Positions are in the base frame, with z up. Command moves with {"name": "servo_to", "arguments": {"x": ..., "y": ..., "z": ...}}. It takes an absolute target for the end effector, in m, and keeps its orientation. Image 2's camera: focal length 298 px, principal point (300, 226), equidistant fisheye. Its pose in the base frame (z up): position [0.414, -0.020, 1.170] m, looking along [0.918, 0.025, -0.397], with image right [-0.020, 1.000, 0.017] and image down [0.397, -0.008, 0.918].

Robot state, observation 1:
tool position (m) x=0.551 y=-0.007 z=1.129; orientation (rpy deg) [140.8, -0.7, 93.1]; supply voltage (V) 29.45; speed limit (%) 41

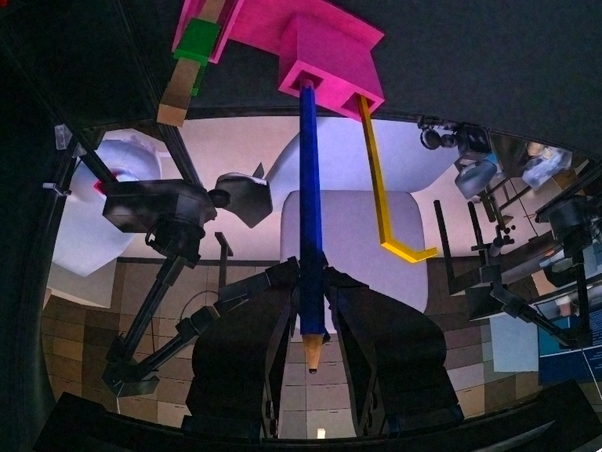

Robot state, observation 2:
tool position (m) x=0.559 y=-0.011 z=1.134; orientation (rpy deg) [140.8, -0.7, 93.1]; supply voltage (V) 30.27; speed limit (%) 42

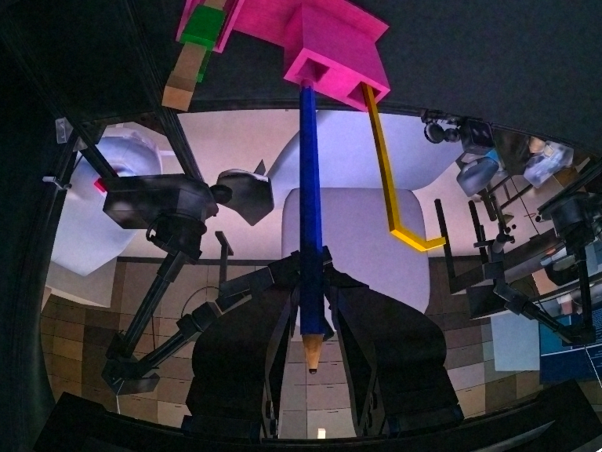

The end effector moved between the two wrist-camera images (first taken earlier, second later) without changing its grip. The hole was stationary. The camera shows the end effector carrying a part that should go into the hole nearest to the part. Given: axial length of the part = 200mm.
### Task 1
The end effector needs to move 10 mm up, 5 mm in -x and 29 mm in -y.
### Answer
{"name": "servo_to", "arguments": {"x": 0.554, "y": -0.040, "z": 1.144}}
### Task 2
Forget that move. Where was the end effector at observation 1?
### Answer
x=0.551 y=-0.007 z=1.129
